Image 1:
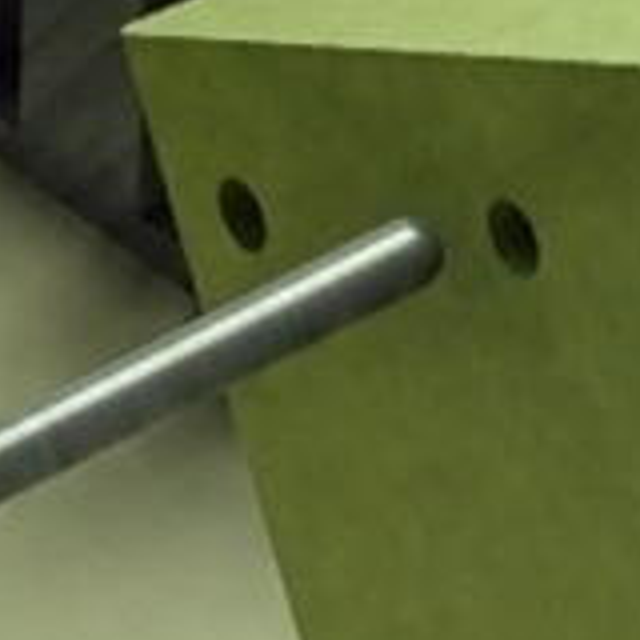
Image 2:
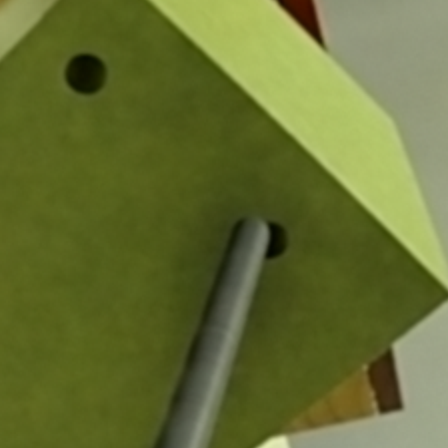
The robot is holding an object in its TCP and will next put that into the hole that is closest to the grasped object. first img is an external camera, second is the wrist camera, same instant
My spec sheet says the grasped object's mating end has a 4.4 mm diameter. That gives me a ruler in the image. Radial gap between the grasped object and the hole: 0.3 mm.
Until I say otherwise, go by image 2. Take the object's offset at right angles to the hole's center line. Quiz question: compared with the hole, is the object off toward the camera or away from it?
Toward it
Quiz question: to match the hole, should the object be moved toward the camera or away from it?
Away from it
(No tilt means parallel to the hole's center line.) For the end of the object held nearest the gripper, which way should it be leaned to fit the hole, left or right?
right
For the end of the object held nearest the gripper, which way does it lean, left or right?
left
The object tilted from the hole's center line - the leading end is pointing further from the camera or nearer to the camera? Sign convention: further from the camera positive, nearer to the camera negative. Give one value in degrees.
3
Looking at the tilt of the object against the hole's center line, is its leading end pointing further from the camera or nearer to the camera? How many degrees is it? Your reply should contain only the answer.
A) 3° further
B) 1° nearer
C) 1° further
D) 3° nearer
A
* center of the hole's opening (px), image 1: (513, 238)
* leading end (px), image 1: (438, 240)
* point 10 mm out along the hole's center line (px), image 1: (376, 297)
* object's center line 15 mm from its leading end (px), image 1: (222, 349)
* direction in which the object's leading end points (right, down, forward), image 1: [0.81, -0.43, 0.40]
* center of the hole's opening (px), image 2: (268, 240)
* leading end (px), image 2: (252, 227)
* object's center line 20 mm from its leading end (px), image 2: (226, 307)
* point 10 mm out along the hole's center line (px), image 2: (272, 280)
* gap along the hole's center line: 2.7 mm
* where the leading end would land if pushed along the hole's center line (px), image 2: (251, 217)
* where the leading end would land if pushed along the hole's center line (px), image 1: (475, 224)
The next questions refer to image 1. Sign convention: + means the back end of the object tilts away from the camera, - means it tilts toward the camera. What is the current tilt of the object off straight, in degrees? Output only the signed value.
+9
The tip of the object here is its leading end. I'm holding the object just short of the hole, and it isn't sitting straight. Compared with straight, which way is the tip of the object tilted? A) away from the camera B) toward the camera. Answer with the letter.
B
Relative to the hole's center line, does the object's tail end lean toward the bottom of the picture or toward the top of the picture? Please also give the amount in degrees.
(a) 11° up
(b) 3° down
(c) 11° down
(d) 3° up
b
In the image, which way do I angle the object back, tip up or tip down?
Tip down
